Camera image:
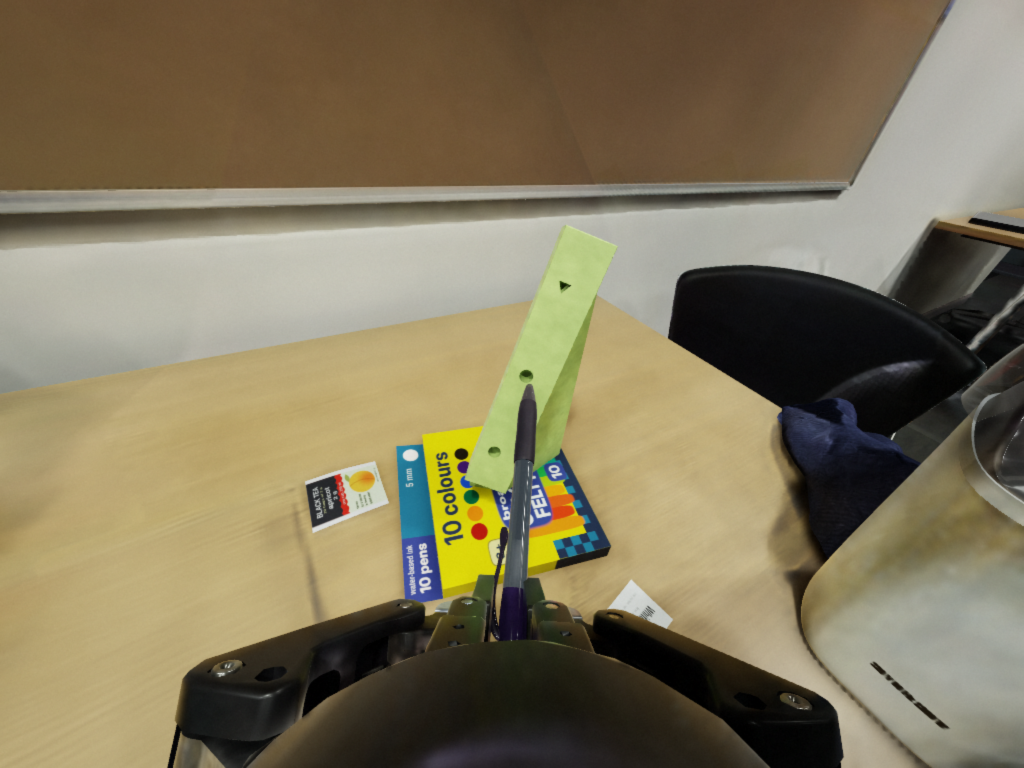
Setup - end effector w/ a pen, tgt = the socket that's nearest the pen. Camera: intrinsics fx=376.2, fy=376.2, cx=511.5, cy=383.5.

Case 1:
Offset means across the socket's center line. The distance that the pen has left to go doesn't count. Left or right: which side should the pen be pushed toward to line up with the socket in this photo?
left

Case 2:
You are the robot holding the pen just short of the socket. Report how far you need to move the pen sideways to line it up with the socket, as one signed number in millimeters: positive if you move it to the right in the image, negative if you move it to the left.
-2 mm

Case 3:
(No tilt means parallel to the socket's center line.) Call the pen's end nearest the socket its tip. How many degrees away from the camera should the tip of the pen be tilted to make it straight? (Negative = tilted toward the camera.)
29°

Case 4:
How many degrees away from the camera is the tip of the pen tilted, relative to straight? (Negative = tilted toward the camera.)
-29°

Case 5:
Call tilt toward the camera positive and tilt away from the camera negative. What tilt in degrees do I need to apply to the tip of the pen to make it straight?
-29°

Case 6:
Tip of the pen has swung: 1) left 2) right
2

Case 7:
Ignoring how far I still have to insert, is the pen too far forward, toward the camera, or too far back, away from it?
It's too far forward.

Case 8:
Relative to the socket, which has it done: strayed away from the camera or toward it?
toward
